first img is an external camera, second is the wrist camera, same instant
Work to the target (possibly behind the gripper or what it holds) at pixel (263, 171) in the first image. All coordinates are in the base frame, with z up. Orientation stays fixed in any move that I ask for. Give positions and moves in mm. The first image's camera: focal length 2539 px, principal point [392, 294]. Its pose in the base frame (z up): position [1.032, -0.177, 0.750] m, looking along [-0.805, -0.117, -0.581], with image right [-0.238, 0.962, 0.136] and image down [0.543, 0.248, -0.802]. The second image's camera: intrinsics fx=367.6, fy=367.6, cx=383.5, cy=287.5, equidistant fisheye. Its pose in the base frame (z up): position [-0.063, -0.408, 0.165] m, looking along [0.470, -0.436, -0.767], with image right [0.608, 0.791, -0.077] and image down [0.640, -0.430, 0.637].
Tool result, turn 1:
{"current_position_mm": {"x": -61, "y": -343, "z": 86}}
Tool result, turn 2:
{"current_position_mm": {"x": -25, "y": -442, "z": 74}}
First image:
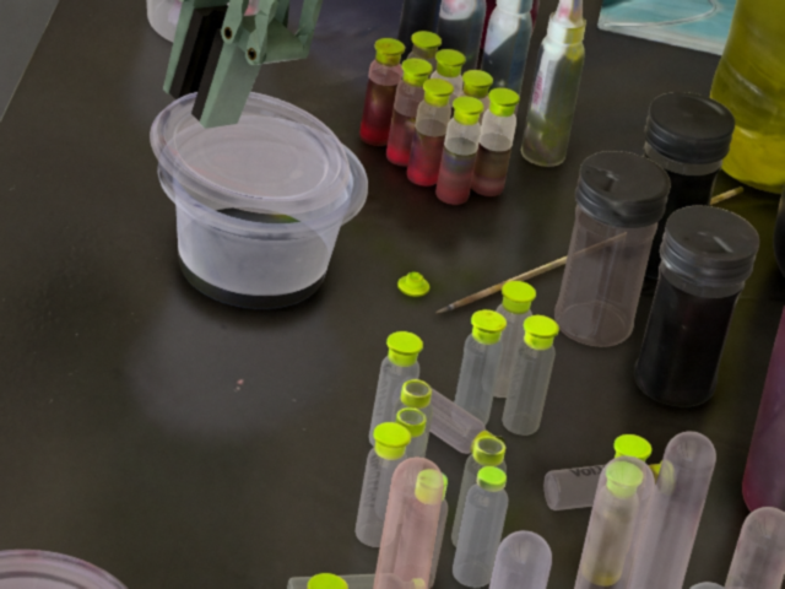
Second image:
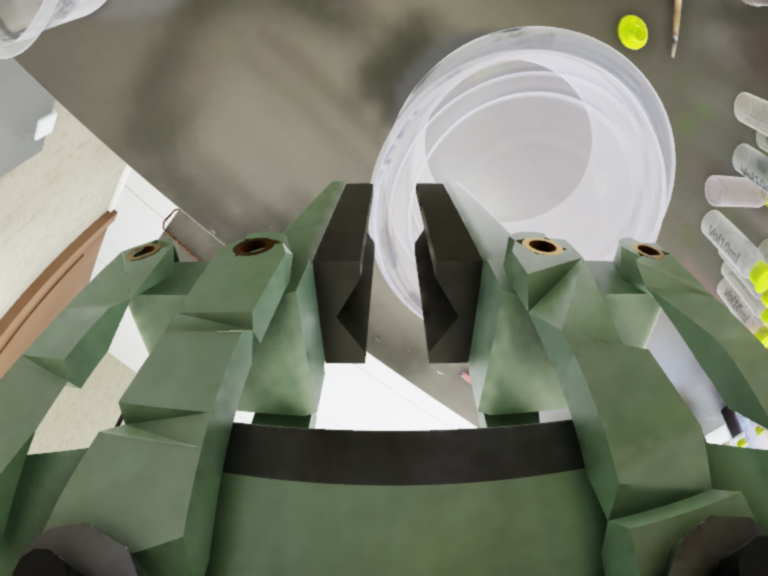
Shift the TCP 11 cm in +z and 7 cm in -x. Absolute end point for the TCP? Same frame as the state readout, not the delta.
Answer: {"x": -95, "y": -442, "z": 184}

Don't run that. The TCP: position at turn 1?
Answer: {"x": -61, "y": -343, "z": 86}

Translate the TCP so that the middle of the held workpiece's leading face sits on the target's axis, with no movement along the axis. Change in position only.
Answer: {"x": -1, "y": 8, "z": 0}
